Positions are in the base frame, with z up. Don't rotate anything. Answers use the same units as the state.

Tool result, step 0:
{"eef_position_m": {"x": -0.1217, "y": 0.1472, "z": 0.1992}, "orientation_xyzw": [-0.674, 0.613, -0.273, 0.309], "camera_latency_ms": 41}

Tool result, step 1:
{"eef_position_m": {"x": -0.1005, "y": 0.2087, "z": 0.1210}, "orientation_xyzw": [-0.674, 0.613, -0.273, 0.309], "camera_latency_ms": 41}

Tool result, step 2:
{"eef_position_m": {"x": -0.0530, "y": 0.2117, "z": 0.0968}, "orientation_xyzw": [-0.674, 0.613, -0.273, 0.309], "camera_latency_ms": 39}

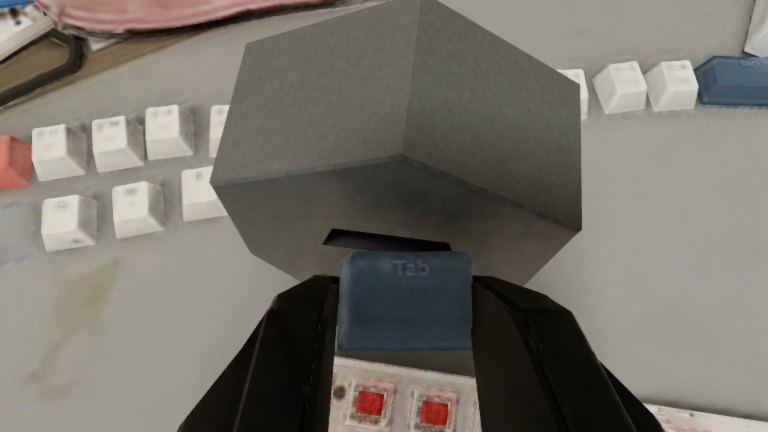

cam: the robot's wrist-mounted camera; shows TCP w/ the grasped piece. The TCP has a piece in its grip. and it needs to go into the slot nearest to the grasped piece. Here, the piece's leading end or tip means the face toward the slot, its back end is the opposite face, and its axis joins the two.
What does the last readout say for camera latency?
39 ms
